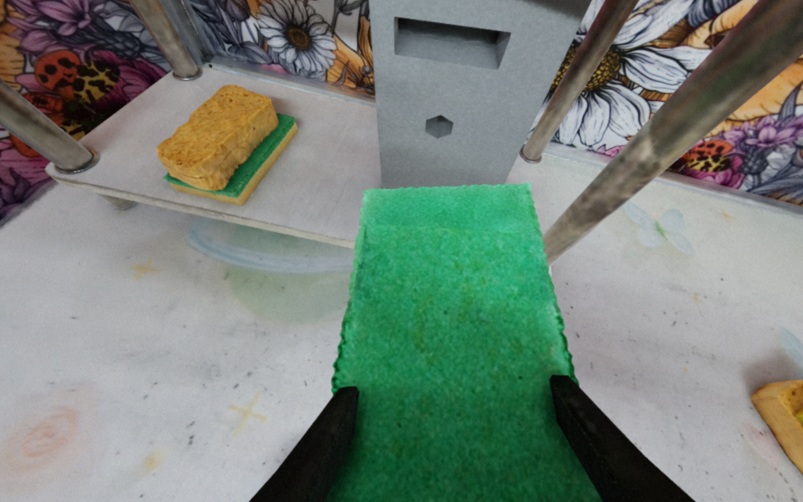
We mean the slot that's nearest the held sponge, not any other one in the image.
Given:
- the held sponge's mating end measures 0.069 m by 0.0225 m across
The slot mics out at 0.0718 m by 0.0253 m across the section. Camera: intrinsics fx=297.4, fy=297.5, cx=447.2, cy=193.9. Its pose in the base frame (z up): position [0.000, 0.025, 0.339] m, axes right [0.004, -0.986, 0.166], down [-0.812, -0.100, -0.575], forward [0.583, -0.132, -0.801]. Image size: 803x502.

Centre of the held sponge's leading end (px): (446, 199)
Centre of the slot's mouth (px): (451, 45)
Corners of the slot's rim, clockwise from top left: (393, 16), (511, 32), (500, 69), (394, 57)
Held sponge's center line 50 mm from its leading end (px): (451, 319)
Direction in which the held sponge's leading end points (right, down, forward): [-0.03, -0.81, 0.58]
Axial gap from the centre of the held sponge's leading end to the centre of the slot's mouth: 113 mm
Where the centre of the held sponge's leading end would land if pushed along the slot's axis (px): (445, 59)

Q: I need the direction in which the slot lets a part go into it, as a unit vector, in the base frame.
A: [1.00, 0.02, 0.00]

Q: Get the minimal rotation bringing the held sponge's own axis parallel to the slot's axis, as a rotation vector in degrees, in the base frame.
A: [0, 0, -1]

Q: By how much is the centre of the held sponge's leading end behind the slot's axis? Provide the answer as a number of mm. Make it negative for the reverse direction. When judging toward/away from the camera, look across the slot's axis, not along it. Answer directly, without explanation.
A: 9

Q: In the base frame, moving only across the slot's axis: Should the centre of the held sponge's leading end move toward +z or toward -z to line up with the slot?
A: +z

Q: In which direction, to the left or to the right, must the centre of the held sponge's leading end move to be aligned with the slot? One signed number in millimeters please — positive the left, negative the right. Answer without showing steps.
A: -4

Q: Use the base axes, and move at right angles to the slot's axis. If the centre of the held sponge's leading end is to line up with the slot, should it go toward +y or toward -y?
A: -y

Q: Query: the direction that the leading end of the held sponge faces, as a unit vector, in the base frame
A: [1.00, 0.03, -0.01]

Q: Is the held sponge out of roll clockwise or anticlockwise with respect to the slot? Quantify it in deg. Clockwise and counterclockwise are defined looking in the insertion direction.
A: Anticlockwise, 9.3°

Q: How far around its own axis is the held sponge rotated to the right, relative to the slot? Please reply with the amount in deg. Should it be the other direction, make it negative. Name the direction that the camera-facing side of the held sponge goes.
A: -9.3
